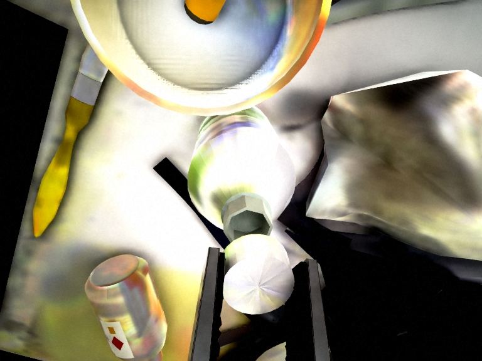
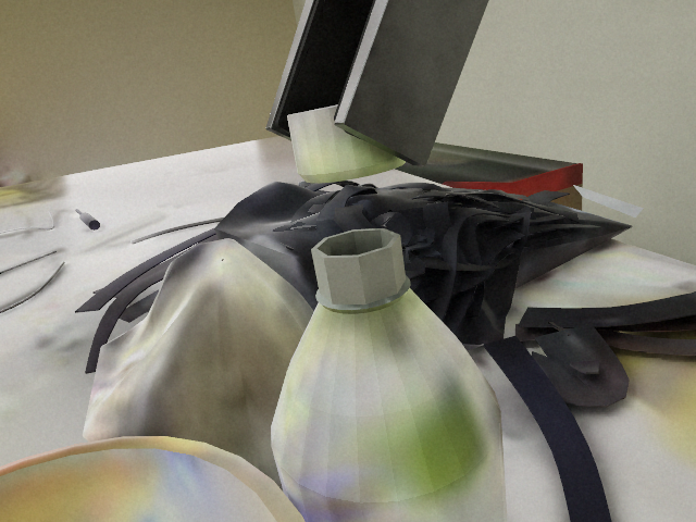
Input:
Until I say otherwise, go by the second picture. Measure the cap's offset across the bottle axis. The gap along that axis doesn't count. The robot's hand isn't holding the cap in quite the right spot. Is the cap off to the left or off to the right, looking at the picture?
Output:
It's off to the right.
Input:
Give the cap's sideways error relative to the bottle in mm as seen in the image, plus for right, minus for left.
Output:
+2.6 mm
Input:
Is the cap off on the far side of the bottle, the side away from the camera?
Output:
Yes
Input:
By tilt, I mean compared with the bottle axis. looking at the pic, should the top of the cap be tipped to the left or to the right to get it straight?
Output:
right
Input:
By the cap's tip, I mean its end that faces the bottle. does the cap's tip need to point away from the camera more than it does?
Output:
yes
